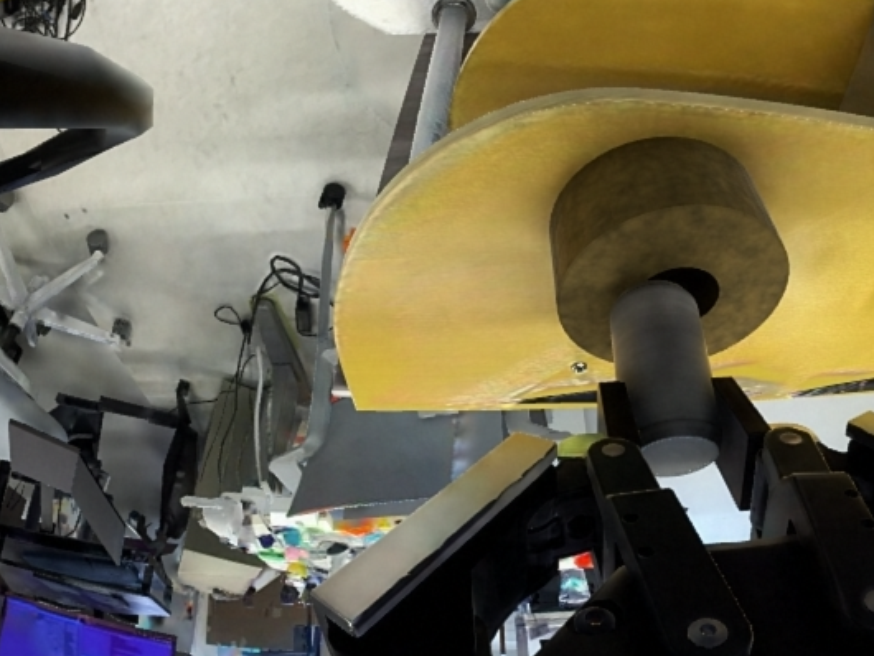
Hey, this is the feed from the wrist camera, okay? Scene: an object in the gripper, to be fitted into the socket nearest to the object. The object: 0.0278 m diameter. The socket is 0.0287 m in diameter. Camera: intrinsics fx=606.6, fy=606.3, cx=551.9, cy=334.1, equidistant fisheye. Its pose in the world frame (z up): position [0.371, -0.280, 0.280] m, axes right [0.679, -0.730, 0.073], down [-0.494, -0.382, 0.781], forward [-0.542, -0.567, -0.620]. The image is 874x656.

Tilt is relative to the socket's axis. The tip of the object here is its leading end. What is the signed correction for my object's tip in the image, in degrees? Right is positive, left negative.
-3°
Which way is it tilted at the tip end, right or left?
right
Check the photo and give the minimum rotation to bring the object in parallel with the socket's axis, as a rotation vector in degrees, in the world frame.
[3, 2, 0]
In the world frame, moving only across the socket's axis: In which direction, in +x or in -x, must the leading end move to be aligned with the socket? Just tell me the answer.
+x
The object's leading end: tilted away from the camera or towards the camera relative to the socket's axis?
Away
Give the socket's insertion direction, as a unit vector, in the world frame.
[0.00, 0.00, -1.00]
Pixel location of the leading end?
(652, 305)
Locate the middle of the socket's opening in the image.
(676, 298)
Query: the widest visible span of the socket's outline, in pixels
89 px
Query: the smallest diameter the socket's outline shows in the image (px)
57 px
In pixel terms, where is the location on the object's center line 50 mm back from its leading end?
(673, 445)
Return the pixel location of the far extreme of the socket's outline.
(682, 325)
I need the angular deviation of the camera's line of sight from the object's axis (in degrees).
49°
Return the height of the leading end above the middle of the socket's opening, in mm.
2.2 mm
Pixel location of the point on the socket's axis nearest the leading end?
(677, 304)
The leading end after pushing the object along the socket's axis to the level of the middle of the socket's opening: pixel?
(651, 300)
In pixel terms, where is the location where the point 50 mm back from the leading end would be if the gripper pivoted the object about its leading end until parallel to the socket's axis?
(683, 446)
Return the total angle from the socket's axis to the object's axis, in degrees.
3°
